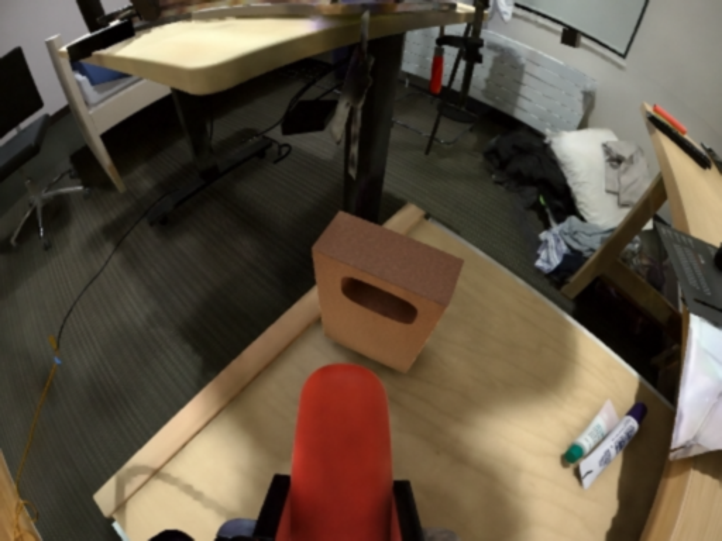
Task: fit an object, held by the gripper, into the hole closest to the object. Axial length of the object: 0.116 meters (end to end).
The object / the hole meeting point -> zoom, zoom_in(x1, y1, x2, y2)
zoom_in(100, 171, 470, 541)
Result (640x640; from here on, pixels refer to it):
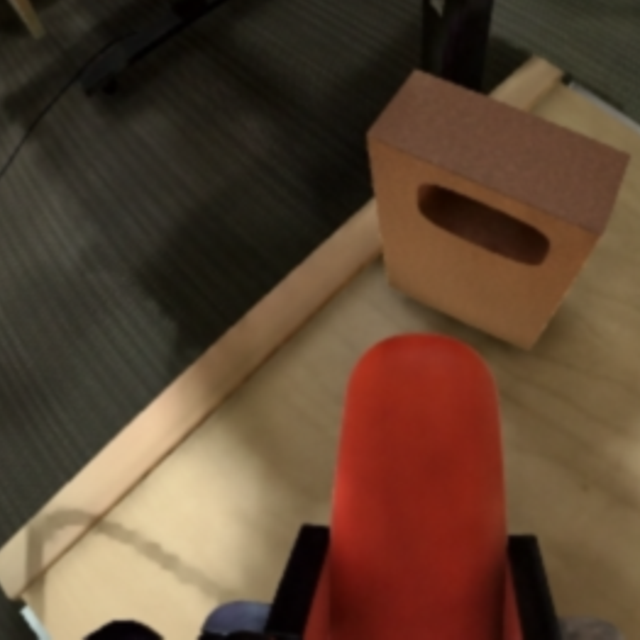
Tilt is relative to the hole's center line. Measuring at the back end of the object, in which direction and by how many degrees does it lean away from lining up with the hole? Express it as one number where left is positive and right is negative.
-25.9°
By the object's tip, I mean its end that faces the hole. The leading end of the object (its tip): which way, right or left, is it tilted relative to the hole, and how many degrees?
Left, 25.9°
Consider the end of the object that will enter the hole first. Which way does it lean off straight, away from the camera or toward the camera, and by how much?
Toward the camera, 7.9°
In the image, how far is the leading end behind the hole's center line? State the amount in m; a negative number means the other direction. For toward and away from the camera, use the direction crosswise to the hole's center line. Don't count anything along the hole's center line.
0.005
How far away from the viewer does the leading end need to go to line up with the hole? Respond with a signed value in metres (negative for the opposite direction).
-0.005
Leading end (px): (424, 335)
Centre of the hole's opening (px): (481, 226)
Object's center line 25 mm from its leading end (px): (421, 441)
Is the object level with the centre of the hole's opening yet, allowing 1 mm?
No
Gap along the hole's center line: 0.030 m
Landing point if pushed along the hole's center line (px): (478, 234)
